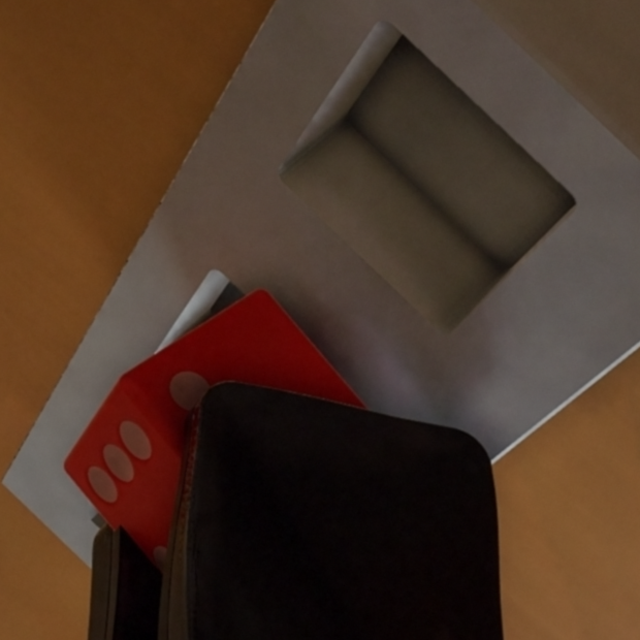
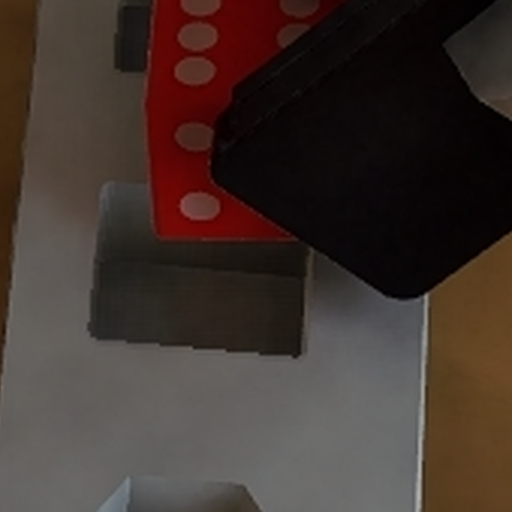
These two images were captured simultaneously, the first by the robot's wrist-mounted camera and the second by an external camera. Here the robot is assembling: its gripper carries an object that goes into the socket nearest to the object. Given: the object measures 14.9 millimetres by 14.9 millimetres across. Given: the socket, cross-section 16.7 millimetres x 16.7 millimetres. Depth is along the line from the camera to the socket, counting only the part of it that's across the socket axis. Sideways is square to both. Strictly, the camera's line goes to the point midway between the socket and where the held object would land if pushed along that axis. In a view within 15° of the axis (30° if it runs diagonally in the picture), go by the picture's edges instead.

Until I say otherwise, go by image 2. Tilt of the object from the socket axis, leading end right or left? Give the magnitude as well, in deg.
7° right

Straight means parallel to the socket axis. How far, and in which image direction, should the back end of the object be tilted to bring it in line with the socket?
7° to the right

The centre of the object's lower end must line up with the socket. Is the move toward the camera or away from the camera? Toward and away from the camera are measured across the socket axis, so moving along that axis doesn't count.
Toward

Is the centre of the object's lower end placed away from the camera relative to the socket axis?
Yes

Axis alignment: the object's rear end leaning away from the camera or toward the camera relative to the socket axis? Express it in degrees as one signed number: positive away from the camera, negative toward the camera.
0
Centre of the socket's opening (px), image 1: (251, 388)
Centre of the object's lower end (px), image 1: (289, 404)
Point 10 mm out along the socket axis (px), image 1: (176, 460)
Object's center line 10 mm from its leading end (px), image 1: (199, 469)
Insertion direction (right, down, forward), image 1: [0.56, -0.57, 0.60]
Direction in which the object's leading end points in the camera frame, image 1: [0.64, -0.48, 0.60]
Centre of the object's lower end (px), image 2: (255, 175)
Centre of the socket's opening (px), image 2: (203, 268)
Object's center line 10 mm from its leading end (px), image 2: (250, 82)
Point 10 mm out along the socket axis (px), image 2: (214, 178)
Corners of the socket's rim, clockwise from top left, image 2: (102, 180), (316, 200), (307, 358), (87, 338)
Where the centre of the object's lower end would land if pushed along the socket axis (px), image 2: (251, 207)
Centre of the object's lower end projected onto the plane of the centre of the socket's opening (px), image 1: (315, 377)

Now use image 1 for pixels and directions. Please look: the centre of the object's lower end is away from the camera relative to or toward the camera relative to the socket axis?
Toward

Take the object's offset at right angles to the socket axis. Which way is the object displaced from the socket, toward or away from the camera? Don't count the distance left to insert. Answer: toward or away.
toward
